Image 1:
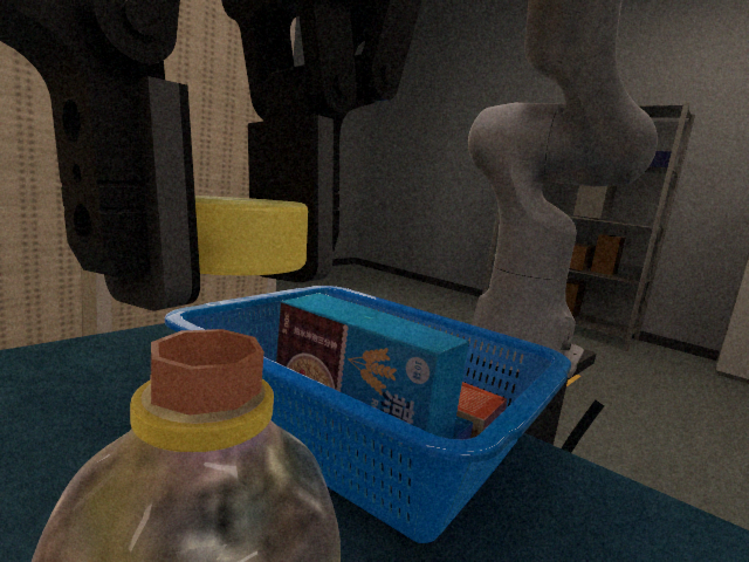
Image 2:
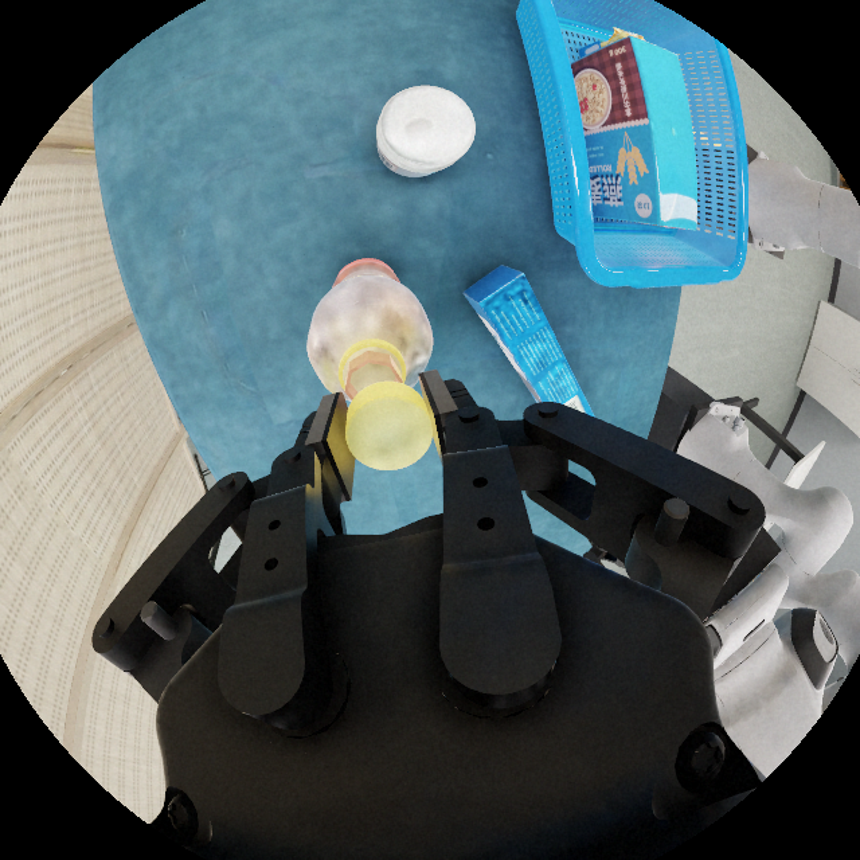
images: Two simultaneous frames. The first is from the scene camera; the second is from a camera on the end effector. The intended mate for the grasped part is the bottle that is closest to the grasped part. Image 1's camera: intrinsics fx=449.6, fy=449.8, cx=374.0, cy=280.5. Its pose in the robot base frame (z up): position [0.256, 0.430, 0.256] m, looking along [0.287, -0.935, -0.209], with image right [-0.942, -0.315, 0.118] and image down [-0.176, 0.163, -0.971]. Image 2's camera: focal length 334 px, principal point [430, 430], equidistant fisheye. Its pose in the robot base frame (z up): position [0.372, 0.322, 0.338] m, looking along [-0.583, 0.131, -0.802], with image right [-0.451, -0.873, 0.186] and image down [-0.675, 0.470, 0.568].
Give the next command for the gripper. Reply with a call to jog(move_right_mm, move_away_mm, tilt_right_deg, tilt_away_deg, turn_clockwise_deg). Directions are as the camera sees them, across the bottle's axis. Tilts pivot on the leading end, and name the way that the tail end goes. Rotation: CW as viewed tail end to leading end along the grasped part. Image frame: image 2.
jog(-3.9, -3.2, 1, 3, 0)
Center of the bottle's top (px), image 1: [208, 347]
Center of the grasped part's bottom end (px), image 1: [236, 264]
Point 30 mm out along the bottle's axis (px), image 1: [213, 210]
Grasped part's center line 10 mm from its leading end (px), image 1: [236, 217]
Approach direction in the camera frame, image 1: [-0.12, 0.97, 0.21]
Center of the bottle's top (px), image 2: [373, 386]
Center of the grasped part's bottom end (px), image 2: [387, 416]
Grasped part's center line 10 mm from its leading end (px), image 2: [389, 431]
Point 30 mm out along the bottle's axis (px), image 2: [377, 427]
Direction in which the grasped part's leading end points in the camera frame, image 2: [-0.17, -0.52, 0.84]
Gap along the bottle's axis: 19.1 mm
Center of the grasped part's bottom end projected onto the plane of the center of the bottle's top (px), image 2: [383, 392]
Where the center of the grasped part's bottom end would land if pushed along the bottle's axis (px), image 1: [231, 348]
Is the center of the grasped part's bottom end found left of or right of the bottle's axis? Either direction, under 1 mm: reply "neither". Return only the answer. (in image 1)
Right
